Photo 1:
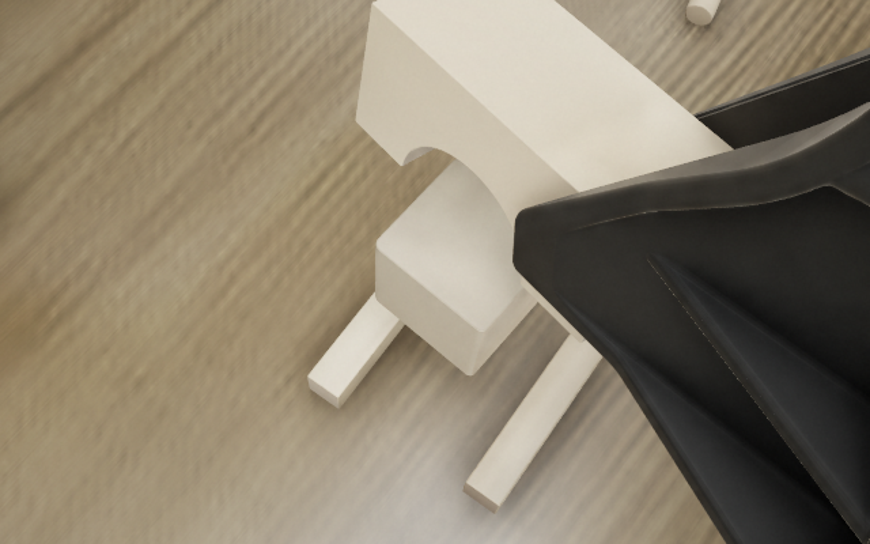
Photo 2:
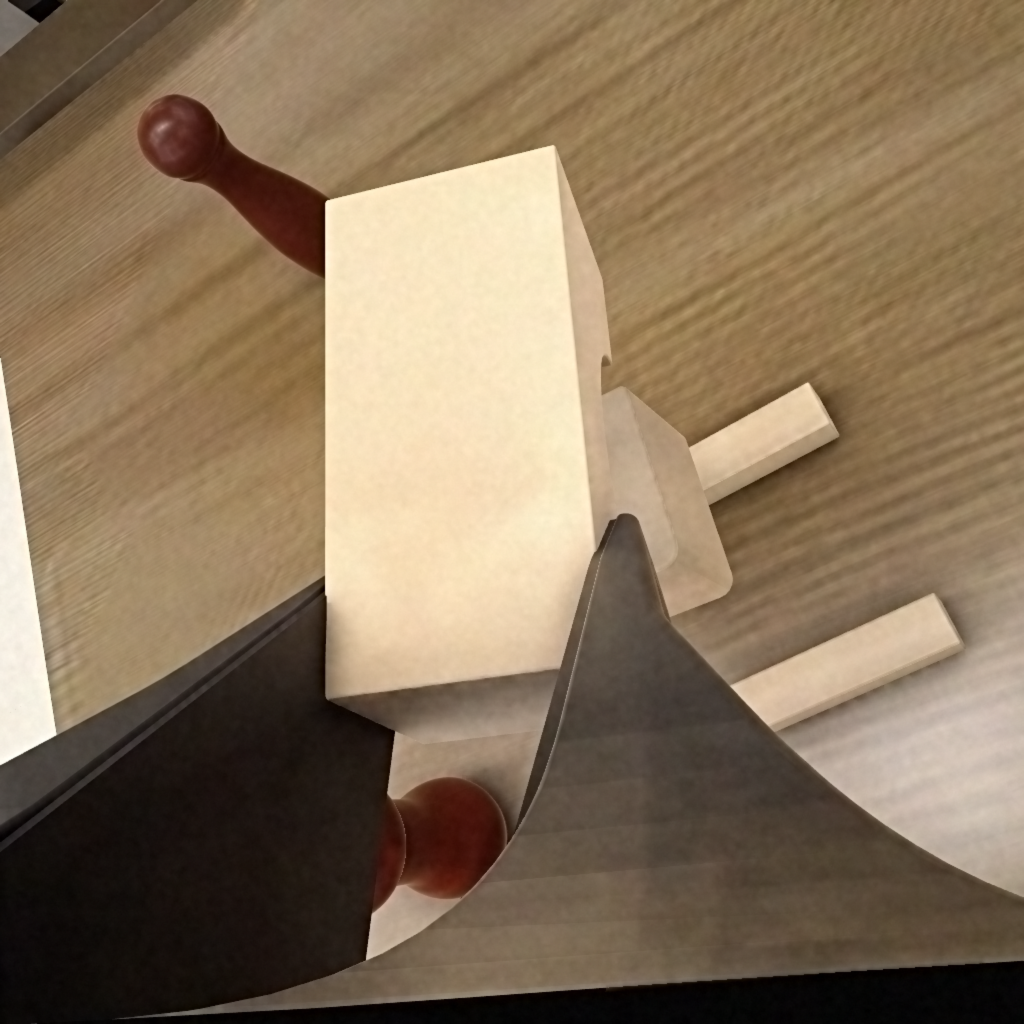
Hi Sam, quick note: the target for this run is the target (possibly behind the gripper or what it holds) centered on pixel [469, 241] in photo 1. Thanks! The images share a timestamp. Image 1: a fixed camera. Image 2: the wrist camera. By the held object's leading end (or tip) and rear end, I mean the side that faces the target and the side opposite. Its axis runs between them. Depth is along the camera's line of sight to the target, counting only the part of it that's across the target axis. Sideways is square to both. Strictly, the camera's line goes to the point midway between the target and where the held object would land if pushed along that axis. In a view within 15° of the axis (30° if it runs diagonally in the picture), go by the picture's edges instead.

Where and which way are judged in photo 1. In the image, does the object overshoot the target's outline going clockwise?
Yes.
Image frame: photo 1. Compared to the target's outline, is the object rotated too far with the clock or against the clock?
with
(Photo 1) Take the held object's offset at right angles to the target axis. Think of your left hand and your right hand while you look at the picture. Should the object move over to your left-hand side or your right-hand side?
It should move over to the left-hand side.
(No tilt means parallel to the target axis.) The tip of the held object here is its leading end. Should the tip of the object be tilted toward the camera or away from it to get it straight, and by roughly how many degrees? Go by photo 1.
Away from the camera, 13.5°
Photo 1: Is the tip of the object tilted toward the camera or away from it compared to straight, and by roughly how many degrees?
Toward the camera, 13.5°
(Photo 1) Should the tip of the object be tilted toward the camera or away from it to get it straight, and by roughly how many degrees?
Away from the camera, 13.5°
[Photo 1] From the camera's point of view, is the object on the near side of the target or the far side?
The near side.
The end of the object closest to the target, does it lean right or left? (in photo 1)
It leans left.
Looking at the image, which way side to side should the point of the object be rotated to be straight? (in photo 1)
Right
